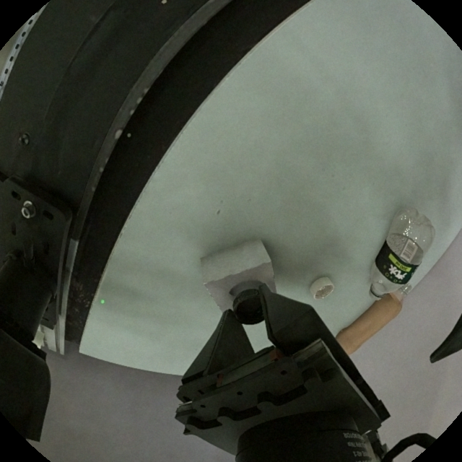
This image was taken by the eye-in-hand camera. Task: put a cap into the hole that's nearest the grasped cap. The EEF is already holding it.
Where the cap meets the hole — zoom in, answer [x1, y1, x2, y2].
[190, 250, 290, 350]
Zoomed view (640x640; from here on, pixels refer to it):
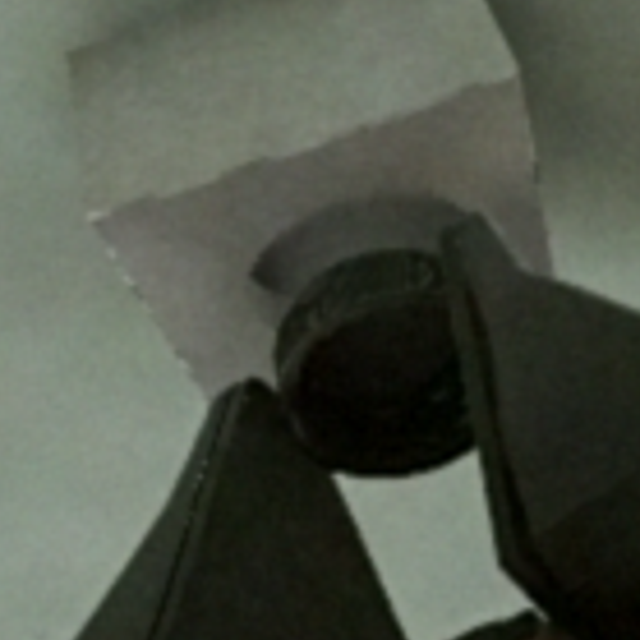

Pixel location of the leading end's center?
(384, 333)

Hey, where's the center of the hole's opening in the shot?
(364, 271)

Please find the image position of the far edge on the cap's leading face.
(408, 410)

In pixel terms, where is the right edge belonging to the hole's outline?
(477, 234)

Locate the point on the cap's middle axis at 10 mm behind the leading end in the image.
(398, 381)

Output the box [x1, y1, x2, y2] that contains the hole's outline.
[246, 192, 478, 340]

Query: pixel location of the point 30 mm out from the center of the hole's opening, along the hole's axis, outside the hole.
(424, 459)

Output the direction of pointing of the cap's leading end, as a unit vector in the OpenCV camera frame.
[-0.09, -0.30, 0.95]

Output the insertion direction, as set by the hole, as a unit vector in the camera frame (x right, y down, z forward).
[-0.19, -0.57, 0.80]

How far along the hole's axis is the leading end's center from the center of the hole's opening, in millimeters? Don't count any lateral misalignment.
10.4 mm

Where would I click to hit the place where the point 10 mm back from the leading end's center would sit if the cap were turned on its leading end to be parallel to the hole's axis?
(404, 396)

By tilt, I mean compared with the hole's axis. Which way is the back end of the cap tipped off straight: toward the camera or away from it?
The back end is tipped toward the camera.

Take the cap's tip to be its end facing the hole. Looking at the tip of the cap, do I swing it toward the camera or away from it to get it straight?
Toward

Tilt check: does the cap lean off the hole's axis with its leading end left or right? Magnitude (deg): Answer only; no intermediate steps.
Right, 1°

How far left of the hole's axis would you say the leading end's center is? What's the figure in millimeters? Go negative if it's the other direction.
-0.1

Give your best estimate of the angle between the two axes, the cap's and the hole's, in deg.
19°
